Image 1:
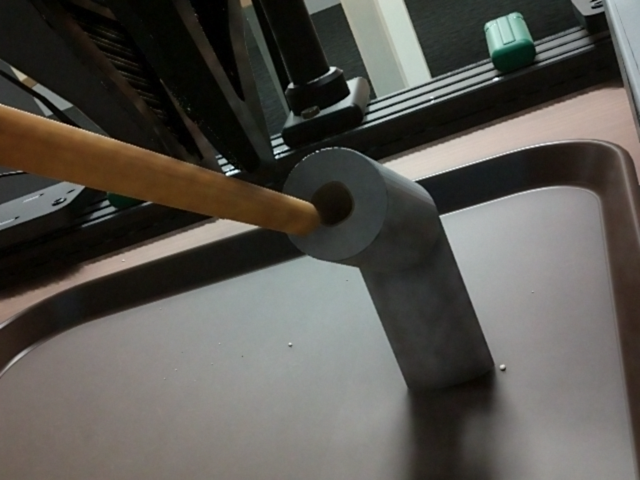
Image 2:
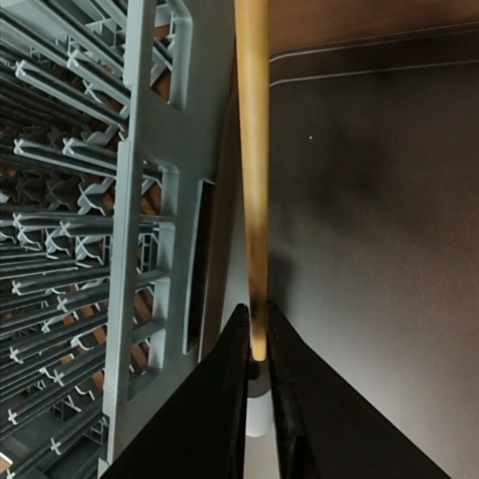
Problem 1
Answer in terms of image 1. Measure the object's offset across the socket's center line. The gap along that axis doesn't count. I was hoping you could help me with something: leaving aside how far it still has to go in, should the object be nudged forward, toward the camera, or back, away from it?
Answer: forward

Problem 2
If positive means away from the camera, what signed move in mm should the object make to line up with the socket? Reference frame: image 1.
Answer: -0.9 mm

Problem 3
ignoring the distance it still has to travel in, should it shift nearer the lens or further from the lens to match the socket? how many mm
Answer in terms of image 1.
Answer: nearer the lens, 0.9 mm

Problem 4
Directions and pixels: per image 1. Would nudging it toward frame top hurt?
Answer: No

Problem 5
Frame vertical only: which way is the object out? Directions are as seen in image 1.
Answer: Toward the bottom
